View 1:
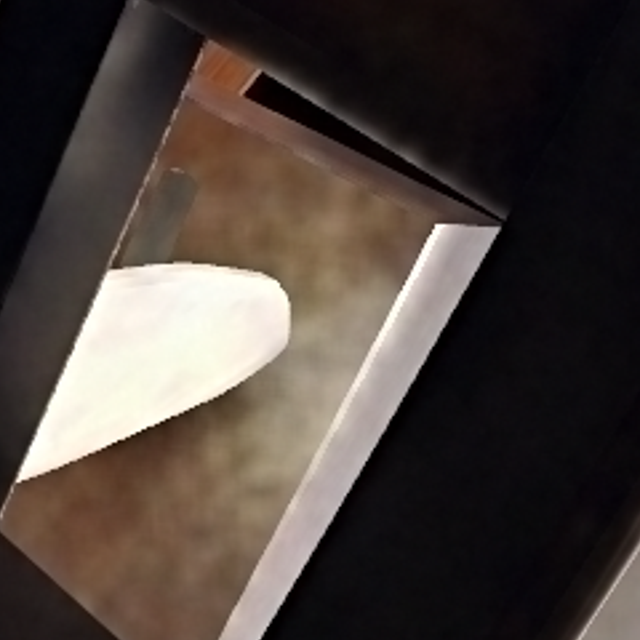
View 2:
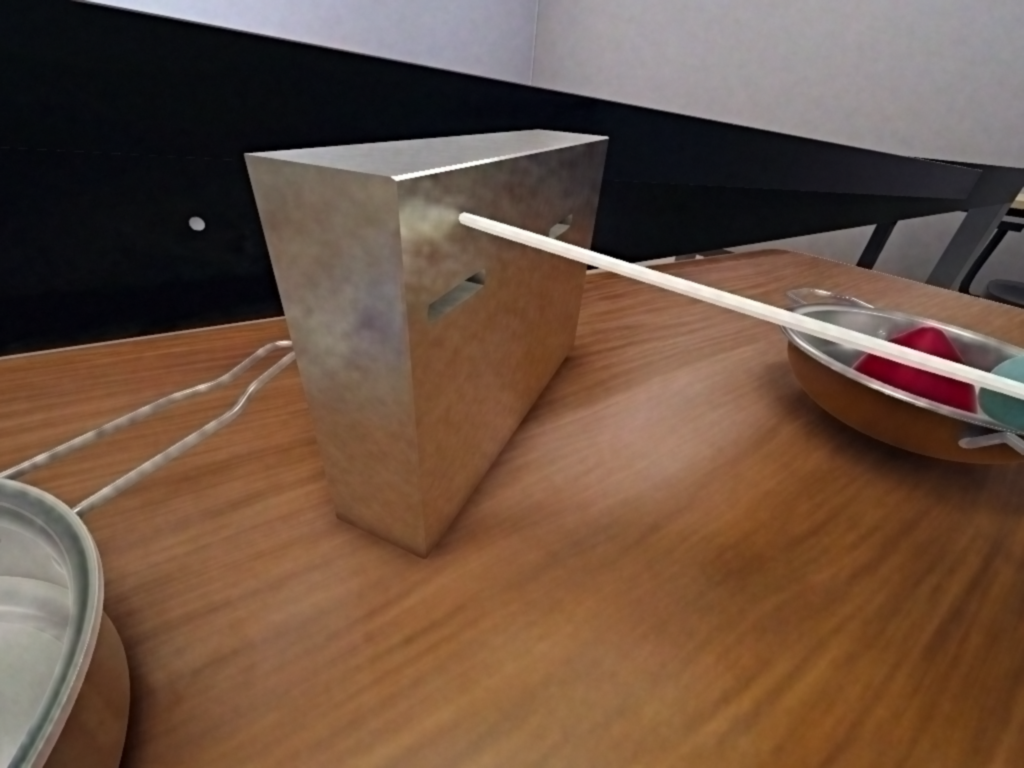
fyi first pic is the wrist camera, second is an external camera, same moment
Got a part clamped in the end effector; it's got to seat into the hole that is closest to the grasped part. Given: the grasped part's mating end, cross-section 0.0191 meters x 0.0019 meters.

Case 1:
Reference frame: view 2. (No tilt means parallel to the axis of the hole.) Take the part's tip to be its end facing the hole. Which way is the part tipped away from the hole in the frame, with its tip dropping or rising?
rising
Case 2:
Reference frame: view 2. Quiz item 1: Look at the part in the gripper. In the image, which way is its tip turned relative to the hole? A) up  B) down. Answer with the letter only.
A
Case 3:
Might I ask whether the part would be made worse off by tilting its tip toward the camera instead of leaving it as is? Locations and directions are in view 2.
Yes
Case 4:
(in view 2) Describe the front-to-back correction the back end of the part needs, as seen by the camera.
Leaning toward the camera
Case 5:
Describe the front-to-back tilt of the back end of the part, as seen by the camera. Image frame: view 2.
Leaning away from the camera
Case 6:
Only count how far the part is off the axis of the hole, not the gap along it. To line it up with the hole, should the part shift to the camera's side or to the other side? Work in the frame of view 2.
the other side
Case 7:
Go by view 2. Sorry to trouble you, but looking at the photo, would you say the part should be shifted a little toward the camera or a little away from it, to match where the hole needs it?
away
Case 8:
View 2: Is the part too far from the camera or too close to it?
Too close to the camera, by 6.3 mm.
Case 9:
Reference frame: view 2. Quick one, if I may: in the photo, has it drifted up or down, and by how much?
Up, 12.6 mm
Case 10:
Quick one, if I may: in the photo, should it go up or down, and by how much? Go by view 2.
Down, 12.6 mm
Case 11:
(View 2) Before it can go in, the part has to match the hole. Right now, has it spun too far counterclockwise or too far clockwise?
clockwise
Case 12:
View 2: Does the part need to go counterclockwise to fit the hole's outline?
Yes
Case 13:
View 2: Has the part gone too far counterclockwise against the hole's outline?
No
